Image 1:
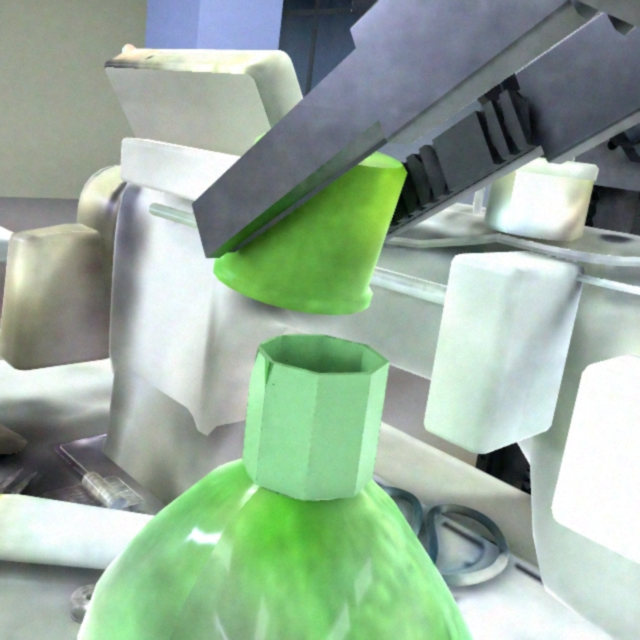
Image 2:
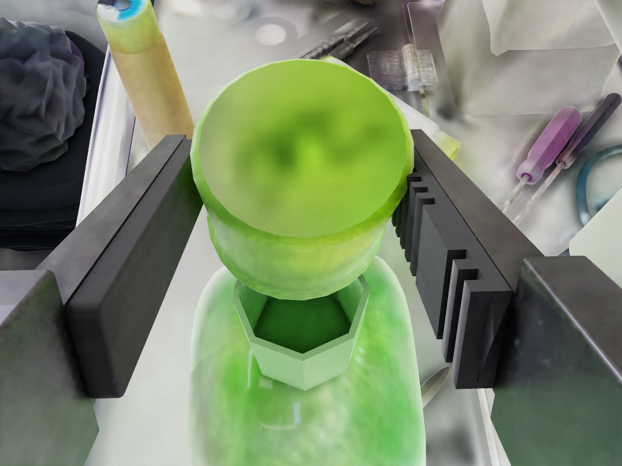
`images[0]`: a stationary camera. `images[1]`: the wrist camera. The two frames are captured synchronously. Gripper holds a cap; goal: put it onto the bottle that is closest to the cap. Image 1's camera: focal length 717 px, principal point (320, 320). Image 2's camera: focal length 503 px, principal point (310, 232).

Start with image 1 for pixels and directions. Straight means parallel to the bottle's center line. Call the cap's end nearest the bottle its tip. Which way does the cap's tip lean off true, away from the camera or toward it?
Away
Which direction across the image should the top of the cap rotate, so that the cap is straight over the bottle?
Left
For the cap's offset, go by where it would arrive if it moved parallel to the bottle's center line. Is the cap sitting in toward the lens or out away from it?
out
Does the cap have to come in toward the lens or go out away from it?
in
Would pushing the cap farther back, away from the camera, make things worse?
Yes
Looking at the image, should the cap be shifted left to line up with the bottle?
No
